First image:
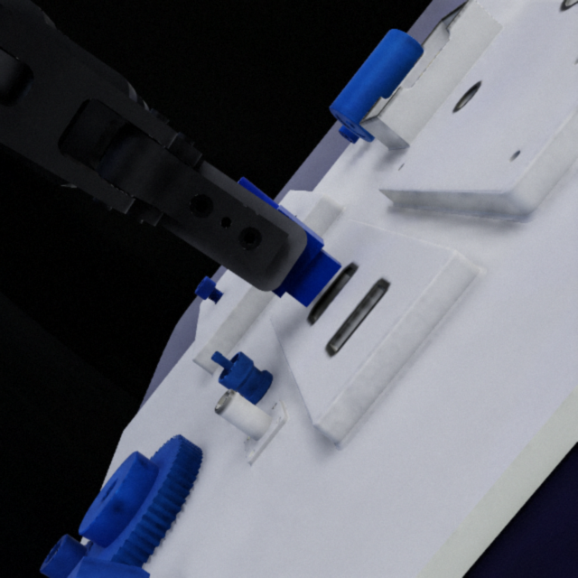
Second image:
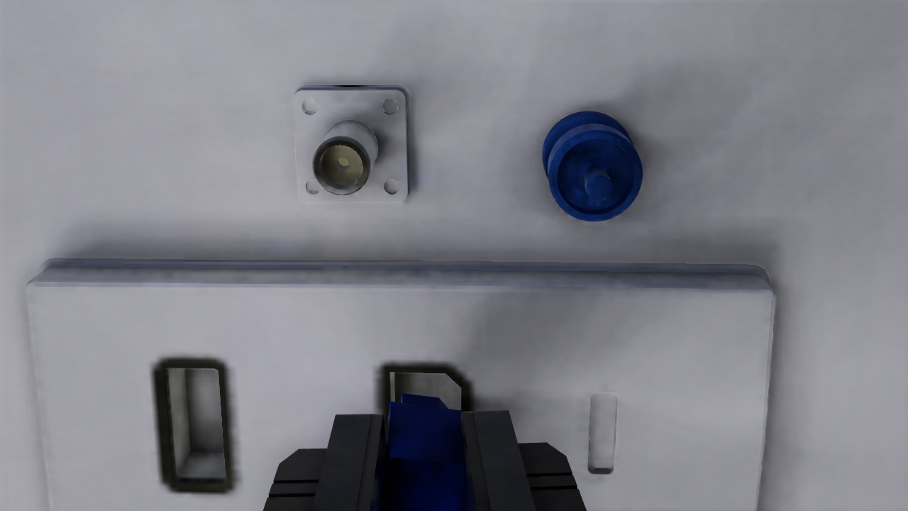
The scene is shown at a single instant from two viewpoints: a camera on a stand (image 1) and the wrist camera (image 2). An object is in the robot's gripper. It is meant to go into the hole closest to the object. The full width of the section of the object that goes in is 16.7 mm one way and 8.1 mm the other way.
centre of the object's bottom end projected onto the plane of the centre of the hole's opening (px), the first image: (332, 291)
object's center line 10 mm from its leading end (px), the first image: (298, 264)
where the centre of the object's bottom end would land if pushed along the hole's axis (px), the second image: (421, 433)
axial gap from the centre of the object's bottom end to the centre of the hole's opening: 3.7 mm

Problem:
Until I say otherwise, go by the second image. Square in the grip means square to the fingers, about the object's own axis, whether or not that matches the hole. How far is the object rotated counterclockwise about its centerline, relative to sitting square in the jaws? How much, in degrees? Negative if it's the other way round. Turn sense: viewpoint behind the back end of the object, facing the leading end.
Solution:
-9

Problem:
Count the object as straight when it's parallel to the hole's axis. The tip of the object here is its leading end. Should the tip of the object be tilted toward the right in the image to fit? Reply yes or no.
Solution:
yes

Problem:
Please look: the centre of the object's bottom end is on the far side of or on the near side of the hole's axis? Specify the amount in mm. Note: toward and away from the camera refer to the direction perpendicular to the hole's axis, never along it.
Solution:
far side, 0.6 mm
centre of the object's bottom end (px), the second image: (420, 444)
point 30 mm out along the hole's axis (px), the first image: (256, 233)
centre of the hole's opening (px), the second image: (425, 430)
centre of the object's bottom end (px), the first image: (323, 284)

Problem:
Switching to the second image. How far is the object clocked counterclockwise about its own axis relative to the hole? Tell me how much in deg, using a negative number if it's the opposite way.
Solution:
-8

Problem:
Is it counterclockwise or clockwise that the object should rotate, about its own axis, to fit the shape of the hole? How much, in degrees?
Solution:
counterclockwise, 8 degrees
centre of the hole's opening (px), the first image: (331, 292)
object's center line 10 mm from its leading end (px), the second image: (421, 474)
